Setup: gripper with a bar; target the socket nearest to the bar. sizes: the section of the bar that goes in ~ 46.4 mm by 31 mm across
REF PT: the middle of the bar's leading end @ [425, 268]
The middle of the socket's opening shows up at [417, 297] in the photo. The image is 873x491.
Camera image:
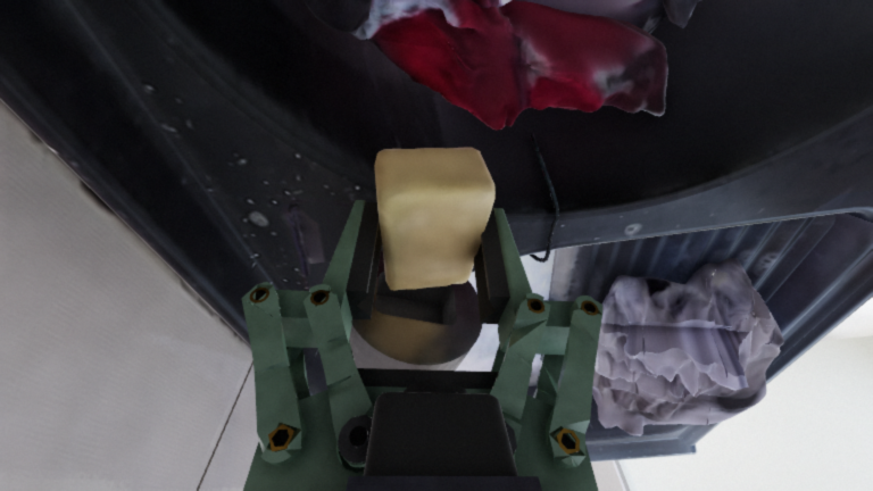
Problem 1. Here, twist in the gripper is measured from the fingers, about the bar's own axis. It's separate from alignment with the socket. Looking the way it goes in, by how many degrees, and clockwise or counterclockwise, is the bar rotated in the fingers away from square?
It's rotated 9.9° counterclockwise away from square.

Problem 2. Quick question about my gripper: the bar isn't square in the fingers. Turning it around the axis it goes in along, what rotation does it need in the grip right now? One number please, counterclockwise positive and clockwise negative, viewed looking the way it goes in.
-9.9°

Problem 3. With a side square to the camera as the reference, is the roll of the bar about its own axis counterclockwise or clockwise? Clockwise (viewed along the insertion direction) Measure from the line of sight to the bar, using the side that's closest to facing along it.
Counterclockwise

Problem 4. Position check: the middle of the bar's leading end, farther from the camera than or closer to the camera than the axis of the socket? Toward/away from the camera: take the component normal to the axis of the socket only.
Farther

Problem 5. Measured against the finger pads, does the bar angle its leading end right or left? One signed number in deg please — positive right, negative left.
-0.4

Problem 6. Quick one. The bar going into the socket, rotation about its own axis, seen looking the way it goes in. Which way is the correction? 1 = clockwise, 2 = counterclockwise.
1

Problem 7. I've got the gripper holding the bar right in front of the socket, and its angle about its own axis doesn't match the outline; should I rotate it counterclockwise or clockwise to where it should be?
Rotate it 10.7° clockwise.

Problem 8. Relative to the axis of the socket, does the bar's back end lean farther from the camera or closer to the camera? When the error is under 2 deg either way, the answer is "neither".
Closer

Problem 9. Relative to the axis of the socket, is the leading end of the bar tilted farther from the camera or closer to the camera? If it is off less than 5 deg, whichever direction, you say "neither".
Farther

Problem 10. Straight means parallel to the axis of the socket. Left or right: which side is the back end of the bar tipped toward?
Left
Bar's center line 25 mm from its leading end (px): [428, 240]
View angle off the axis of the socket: 41.6 deg
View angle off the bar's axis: 33.9 deg
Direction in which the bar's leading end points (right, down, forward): [-0.09, 0.61, 0.79]
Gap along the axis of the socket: 15.3 mm
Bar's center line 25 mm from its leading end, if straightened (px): [438, 235]
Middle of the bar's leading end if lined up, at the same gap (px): [424, 279]
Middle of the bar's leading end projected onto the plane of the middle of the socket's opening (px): [418, 285]
